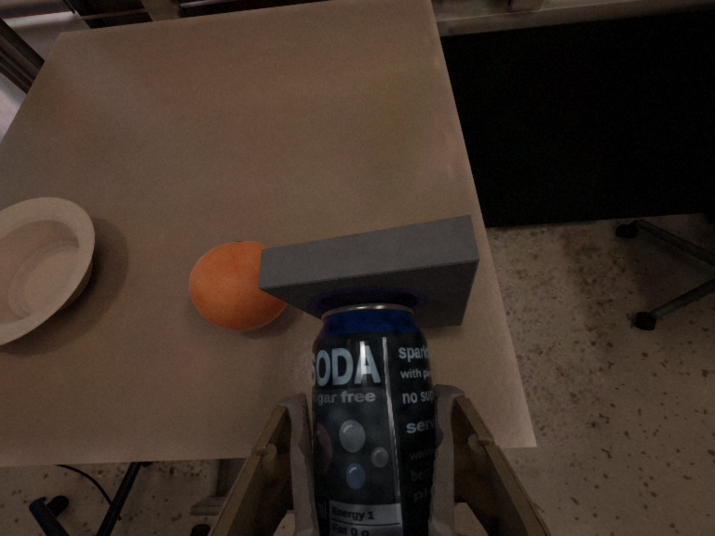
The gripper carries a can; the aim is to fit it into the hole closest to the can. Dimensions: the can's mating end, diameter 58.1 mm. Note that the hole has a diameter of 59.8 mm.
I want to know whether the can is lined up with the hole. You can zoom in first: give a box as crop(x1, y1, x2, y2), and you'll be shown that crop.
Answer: crop(180, 116, 600, 536)
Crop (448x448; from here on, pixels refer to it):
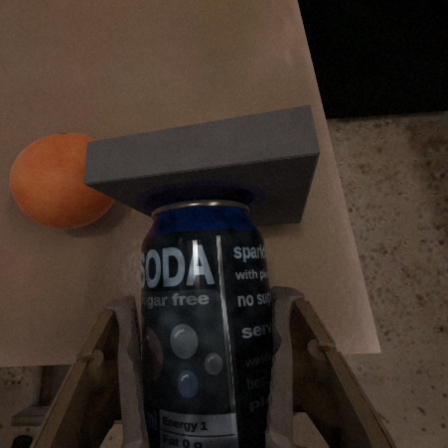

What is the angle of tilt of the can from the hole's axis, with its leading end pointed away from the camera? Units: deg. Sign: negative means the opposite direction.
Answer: -1

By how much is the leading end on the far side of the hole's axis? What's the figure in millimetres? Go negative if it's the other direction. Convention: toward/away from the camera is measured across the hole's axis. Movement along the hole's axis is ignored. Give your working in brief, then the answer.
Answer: Leading end at (200, 211), hole at (200, 201)
Gap along the axis ≈ 4.4 mm
Pushed straight in, it lands at (199, 203)
Its miss has a component of 2.3 px away from the camera
Scale that way ≈ 0.45 px/mm
Offset = 2.3 / 0.45 = 5.1 mm
Final answer: 5.1

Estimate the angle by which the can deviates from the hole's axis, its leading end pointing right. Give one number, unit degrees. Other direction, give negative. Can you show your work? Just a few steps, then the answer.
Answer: Leading end at (200, 211)
50 mm back along its center line: (206, 309)
If it were straight, that would be at (204, 309)
The difference has a component of 1.7 px right
At about 1.98 px/mm, that's 1.7 / 1.98 = 0.9 mm
Its rear end leans asin(0.9 / 50) = 1° that way, so its leading end points left
Final answer: -1

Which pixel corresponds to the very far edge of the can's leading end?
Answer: (200, 220)

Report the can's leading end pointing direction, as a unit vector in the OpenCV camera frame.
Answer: [-0.05, -0.93, 0.36]

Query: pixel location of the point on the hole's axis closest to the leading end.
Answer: (200, 209)

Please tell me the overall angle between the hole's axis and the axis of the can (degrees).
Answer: 1°
